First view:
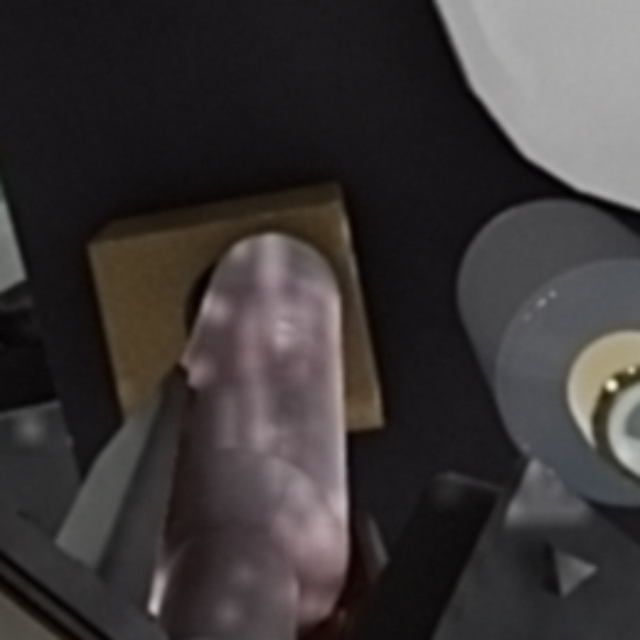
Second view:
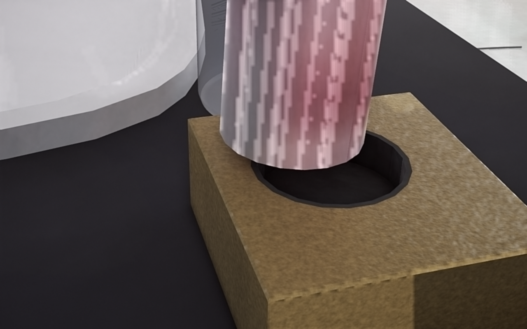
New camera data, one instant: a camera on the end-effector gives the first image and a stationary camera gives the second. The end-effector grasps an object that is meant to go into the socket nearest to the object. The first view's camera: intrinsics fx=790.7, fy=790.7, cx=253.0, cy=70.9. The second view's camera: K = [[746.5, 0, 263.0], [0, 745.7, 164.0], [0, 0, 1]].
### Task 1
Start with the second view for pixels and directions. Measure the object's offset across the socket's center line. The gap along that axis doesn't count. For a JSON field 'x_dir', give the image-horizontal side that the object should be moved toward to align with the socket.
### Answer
right
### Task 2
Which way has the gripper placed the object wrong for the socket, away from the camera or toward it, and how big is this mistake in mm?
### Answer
Away from the camera, 5.8 mm.
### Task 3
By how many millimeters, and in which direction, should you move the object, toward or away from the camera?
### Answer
5.8 mm toward the camera
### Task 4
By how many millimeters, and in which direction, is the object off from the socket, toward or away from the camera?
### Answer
5.8 mm away from the camera
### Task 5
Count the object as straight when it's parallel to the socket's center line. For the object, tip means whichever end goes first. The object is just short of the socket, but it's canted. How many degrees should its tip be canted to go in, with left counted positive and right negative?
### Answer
-3°
